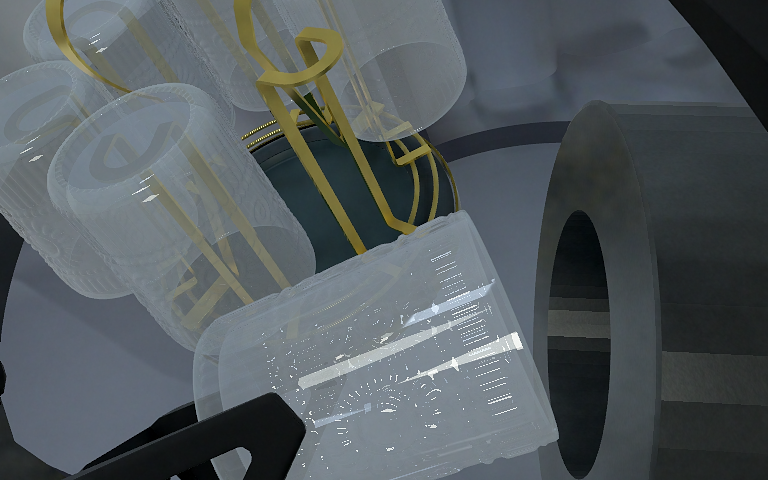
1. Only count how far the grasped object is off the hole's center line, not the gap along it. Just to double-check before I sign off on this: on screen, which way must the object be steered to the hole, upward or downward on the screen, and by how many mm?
Downward, 5.5 mm
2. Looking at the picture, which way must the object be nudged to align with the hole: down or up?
Down
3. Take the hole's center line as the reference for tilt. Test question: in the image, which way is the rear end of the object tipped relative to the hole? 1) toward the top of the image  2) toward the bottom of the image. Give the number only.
2
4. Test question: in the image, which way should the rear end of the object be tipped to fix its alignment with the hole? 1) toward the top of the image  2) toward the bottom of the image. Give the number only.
1
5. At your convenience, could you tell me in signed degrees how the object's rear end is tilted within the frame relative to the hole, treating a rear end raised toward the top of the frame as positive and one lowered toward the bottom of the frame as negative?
-23.5°
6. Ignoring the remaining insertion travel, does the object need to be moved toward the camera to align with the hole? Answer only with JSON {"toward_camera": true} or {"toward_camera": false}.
{"toward_camera": true}
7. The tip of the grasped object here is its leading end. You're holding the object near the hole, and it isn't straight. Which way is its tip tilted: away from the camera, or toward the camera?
toward
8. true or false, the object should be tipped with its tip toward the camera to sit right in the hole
false
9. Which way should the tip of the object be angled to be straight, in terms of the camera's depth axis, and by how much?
Away from the camera, 4.6°
